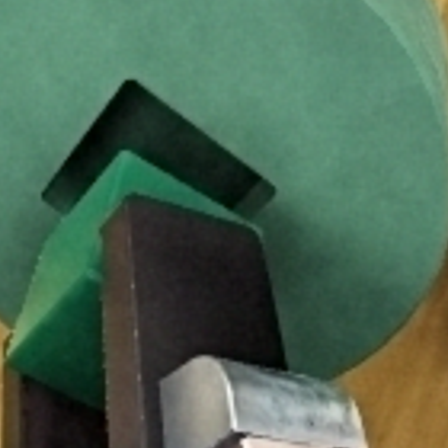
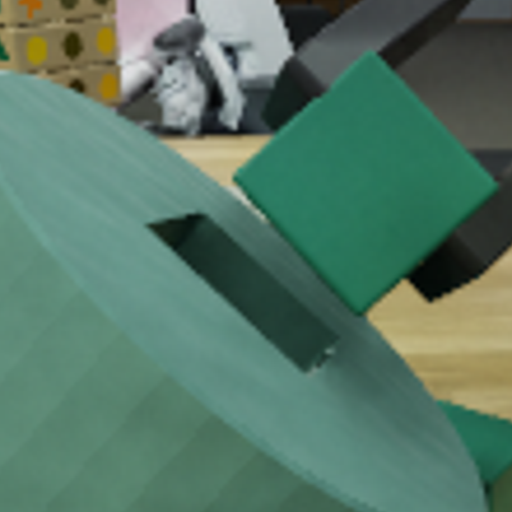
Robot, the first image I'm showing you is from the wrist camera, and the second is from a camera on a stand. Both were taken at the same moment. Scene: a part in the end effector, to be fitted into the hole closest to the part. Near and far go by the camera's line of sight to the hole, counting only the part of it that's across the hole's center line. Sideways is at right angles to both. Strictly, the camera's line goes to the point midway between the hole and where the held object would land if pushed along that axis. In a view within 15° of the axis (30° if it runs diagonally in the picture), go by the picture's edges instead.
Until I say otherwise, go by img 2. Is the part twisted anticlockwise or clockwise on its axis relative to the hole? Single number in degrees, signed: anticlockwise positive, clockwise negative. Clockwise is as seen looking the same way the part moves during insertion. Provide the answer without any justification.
-1

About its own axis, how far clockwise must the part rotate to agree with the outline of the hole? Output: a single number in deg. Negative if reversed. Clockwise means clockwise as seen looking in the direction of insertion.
-1

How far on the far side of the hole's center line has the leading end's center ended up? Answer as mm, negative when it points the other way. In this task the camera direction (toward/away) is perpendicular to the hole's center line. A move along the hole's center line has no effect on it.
3.0

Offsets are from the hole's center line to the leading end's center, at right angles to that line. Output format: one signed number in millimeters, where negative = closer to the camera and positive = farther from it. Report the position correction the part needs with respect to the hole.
-3.0

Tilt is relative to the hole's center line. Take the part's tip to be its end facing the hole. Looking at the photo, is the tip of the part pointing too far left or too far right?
It's pointing too far left.

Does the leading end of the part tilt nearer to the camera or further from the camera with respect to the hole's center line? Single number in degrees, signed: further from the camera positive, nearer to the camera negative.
-11

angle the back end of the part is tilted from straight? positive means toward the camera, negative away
-11°

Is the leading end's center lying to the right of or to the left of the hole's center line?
Right

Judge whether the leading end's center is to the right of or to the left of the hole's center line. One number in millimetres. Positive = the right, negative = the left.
1.6
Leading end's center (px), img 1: (151, 235)
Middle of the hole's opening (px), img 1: (153, 193)
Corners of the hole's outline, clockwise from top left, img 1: (128, 74), (280, 190), (173, 297), (38, 197)
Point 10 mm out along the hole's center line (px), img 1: (135, 226)
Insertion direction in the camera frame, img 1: [0.29, -0.53, 0.80]
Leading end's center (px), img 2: (297, 252)
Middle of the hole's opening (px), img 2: (251, 287)
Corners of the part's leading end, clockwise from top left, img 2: (227, 176), (359, 320), (355, 317), (245, 196)
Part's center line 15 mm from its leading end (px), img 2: (374, 182)
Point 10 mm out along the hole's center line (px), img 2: (298, 235)
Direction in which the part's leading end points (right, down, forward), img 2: [-0.74, 0.67, -0.01]
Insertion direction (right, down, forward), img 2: [-0.66, 0.72, 0.19]
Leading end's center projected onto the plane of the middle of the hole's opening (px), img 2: (263, 290)
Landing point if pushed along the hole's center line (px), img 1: (163, 210)

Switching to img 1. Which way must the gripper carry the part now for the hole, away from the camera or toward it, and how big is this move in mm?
Toward the camera, 1.9 mm.

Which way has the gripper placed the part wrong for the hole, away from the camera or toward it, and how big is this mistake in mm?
Away from the camera, 1.9 mm.
